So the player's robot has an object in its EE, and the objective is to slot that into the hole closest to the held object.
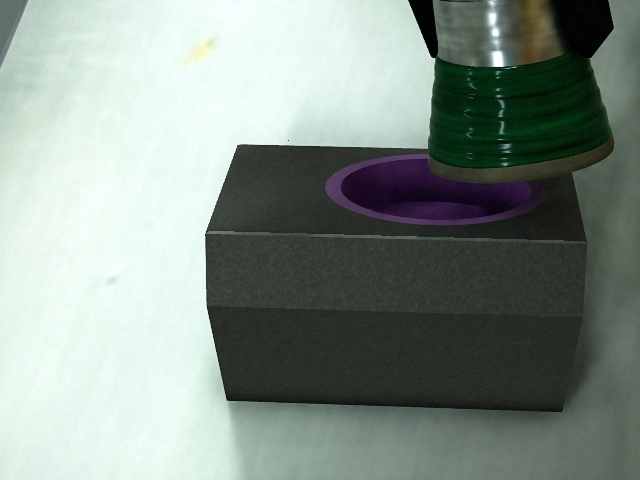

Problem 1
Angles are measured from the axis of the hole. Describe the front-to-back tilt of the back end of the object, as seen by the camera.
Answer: Leaning away from the camera

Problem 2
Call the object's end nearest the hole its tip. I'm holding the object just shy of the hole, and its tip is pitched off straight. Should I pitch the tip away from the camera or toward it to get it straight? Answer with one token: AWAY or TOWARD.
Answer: AWAY

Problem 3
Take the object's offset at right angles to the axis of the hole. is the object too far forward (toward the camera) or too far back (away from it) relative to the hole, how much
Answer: too far forward, 3.7 mm

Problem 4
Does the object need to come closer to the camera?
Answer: No.

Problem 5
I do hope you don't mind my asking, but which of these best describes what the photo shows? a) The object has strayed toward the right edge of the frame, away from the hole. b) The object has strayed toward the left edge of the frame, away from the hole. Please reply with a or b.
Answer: a

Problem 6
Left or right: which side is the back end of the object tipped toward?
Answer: Left
